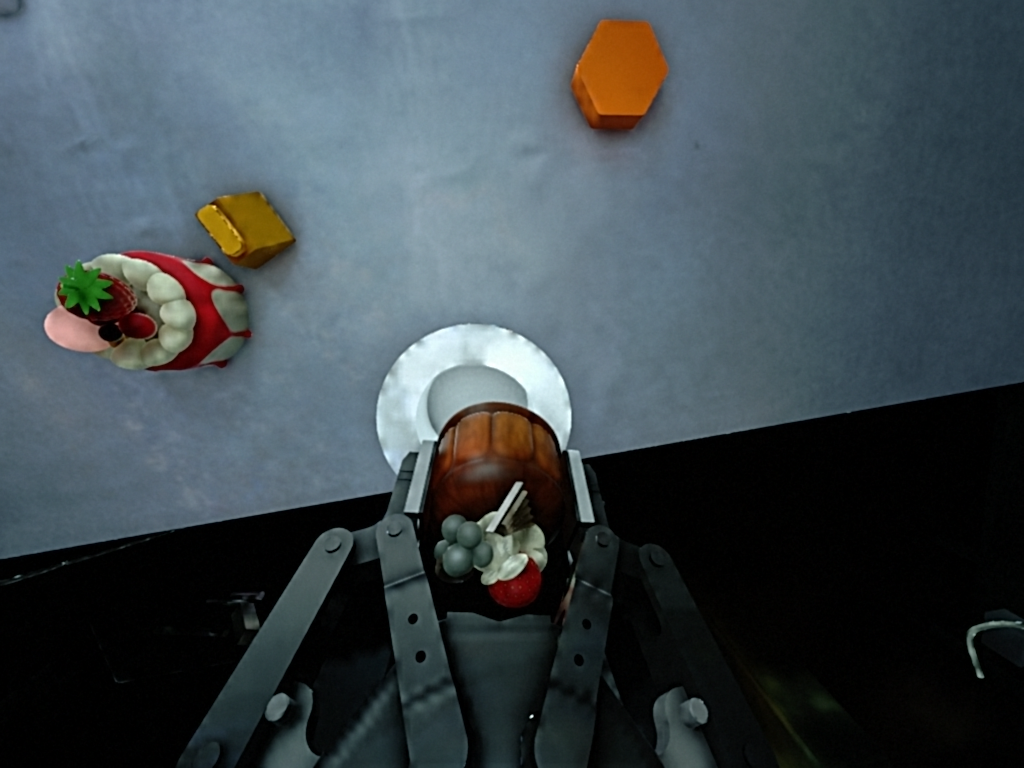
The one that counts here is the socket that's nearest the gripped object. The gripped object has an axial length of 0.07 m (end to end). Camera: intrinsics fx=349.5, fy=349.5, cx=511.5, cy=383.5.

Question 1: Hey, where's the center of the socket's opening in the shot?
(475, 422)
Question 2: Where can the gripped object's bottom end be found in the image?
(498, 456)
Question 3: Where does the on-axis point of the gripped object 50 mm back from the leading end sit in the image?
(494, 532)
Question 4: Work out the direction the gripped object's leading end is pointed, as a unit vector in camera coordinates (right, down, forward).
[-0.01, -0.38, 0.92]
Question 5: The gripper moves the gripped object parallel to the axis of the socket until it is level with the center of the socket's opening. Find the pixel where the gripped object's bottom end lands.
(497, 443)
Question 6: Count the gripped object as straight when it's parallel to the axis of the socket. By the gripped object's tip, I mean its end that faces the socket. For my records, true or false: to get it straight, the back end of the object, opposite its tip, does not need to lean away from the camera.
True
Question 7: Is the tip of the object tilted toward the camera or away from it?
toward
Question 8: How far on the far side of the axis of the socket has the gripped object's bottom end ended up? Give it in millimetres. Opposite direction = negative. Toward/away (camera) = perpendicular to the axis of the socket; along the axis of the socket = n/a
+12.1
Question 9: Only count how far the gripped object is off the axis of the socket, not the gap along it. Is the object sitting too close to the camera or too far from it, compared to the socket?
Too far
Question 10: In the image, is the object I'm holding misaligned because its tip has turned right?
Yes
